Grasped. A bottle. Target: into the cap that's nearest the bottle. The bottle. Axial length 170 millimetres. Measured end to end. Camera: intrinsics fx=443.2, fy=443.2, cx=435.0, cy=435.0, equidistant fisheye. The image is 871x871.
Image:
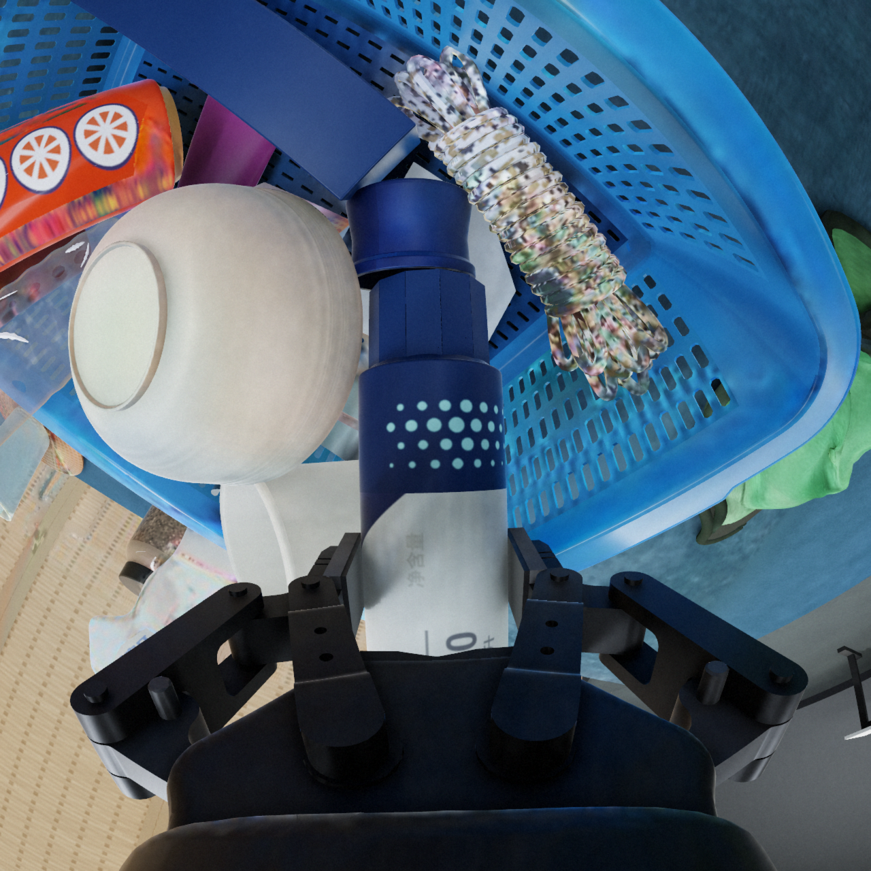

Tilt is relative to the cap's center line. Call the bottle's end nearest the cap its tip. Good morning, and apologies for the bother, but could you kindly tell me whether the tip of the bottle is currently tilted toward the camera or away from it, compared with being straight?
Away

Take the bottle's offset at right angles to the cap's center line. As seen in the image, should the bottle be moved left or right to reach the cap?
Left

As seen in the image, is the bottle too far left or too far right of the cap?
Too far right

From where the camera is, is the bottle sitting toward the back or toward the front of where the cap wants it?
front

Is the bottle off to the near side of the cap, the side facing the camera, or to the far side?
near

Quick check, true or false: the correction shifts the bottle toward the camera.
False
